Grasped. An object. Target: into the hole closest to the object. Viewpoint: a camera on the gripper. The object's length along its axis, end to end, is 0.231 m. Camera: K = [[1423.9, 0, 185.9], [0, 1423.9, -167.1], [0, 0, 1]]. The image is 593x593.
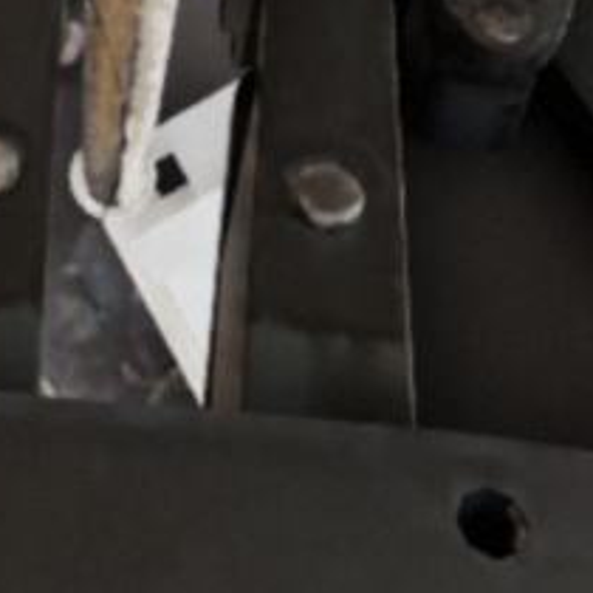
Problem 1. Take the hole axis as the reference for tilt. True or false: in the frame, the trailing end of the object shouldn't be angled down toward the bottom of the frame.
False
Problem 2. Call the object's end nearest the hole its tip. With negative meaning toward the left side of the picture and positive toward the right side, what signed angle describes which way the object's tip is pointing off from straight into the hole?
-2°
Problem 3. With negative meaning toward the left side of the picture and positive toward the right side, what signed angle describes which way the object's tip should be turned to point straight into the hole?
+2°
